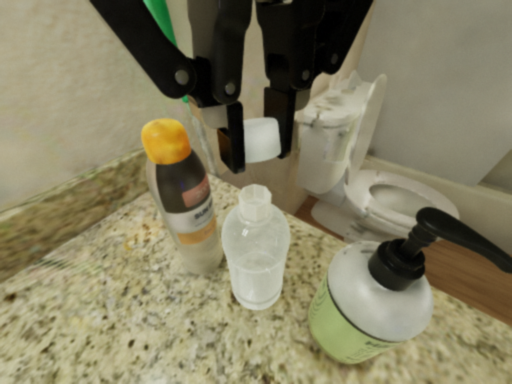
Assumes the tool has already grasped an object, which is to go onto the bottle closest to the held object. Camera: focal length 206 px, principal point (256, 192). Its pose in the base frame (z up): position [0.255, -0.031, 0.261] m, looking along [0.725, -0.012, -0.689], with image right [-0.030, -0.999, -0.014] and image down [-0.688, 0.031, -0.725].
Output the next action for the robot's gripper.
Tilt the object's rear end 7 degrees right and 17 degrees closer to the camera, pivoting on its leading end. Move the object 2.0 mm left. Then slide it straight on.
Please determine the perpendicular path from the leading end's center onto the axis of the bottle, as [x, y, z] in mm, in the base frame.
[-0.2, 2.0, 0.0]
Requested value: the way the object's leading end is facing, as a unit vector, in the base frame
[-0.29, -0.12, -0.95]
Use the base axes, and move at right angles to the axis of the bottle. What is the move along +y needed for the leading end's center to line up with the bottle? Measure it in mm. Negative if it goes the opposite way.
2.0
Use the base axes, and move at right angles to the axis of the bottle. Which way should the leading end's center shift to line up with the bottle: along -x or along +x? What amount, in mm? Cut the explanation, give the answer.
0.2 mm -x
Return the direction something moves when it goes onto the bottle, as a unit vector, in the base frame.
[0.00, 0.00, -1.00]
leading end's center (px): (257, 154)
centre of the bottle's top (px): (254, 194)
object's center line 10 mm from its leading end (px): (254, 137)
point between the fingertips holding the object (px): (255, 159)
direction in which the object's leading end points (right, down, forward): [0.14, 0.88, 0.45]
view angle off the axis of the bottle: 46 degrees
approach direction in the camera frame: [0.01, 0.72, 0.69]
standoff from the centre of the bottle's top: 33.7 mm
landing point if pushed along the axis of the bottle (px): (257, 194)
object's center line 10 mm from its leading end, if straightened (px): (256, 139)
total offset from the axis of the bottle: 2.0 mm
